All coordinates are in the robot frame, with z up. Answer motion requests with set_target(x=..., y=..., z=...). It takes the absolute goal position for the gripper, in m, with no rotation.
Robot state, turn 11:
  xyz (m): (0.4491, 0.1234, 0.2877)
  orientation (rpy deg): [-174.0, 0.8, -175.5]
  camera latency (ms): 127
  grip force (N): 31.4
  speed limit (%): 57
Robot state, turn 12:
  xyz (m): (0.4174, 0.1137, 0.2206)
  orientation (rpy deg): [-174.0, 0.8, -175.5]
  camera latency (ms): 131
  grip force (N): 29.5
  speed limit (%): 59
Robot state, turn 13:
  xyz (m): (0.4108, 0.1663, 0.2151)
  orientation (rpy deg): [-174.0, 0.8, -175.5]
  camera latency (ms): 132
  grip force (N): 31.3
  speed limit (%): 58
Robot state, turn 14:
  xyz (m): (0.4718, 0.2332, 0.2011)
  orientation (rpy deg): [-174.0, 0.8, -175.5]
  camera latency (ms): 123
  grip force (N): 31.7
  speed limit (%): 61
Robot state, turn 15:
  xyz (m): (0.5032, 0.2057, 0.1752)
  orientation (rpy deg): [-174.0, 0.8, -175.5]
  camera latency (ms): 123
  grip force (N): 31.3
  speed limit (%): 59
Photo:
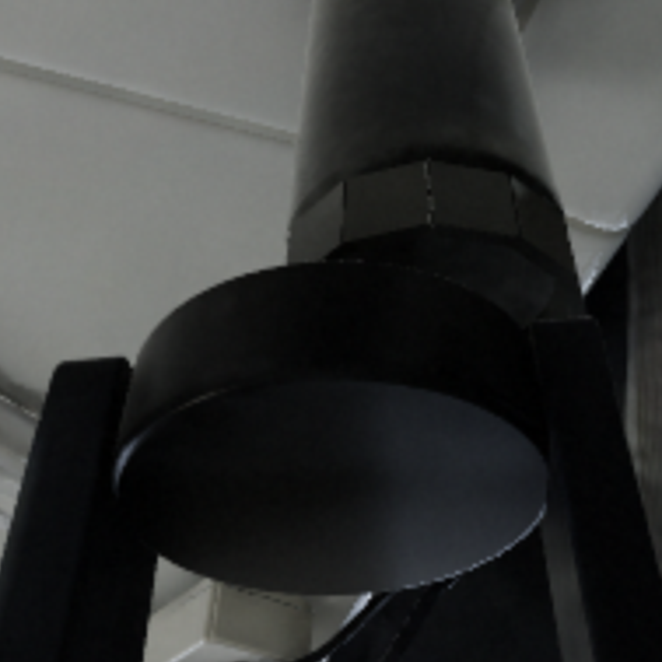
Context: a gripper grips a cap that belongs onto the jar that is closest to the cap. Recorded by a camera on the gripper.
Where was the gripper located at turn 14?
(0.4718, 0.2332, 0.2011)
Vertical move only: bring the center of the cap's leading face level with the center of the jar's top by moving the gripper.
set_target(x=0.5032, y=0.2057, z=0.1655)
